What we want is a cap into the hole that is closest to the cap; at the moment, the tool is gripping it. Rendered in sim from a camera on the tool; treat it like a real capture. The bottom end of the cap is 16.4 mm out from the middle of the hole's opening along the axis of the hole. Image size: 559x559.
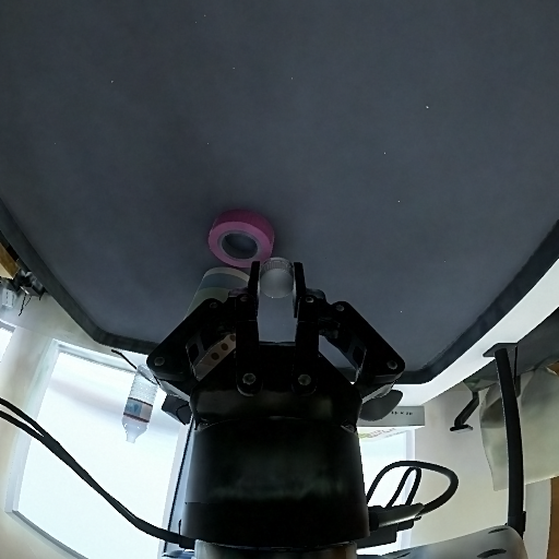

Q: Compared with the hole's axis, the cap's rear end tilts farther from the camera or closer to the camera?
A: Closer
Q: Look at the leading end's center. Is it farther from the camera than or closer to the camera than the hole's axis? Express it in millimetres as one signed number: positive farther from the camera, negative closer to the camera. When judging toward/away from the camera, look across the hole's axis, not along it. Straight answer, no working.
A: 1.5
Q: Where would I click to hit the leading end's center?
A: [276, 272]
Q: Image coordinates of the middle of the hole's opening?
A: [239, 246]
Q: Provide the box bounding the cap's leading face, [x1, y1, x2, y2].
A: [258, 256, 294, 287]
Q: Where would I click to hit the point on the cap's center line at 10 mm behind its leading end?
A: [276, 279]
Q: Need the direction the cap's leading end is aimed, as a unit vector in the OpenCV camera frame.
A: [-0.01, -0.54, 0.84]
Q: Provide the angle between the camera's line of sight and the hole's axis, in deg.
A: 48
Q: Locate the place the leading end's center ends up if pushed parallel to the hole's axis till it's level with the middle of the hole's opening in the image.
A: [279, 256]
